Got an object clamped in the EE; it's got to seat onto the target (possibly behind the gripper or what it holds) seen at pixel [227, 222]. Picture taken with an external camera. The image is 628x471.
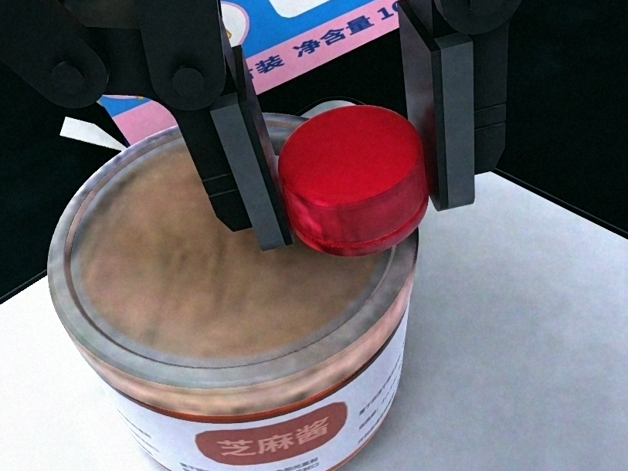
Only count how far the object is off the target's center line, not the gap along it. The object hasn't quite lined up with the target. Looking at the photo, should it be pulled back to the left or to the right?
It should be pulled back to the left.

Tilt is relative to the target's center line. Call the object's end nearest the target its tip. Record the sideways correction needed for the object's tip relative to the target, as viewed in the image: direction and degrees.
Left, 8.2°

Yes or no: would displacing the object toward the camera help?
No
